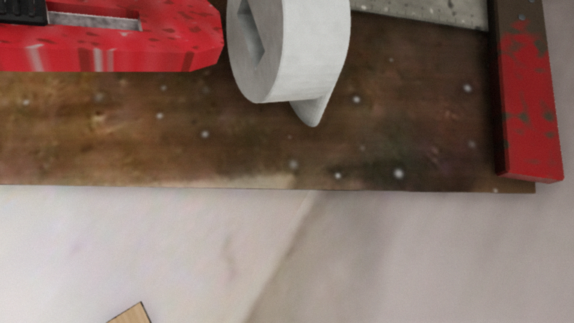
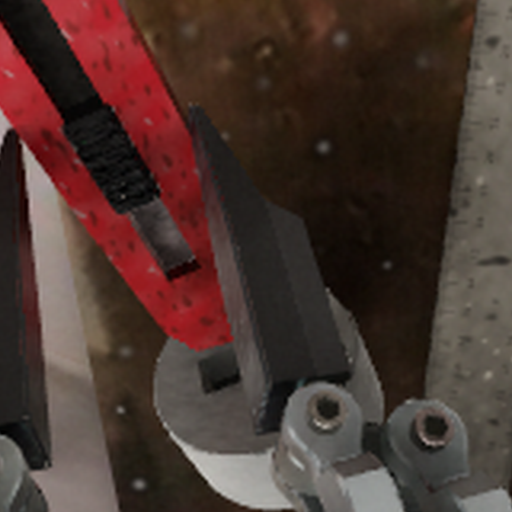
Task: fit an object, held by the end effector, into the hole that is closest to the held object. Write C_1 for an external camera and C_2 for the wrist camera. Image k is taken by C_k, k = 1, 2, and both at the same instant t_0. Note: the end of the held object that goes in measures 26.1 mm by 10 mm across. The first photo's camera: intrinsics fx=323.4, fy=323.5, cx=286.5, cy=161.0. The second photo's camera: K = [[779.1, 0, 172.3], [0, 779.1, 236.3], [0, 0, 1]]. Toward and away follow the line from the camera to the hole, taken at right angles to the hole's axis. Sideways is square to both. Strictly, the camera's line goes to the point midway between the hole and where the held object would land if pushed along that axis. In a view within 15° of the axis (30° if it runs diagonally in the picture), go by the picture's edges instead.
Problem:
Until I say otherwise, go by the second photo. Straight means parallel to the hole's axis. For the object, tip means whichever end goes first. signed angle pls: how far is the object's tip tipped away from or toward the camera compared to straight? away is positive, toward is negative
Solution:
+3.3°
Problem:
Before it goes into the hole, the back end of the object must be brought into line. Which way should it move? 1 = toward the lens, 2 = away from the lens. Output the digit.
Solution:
2
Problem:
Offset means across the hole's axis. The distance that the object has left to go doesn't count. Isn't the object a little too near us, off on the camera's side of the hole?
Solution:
No
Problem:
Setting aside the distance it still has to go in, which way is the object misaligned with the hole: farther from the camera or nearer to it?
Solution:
Farther
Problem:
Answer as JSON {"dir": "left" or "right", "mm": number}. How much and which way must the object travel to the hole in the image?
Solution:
{"dir": "left", "mm": 0.9}
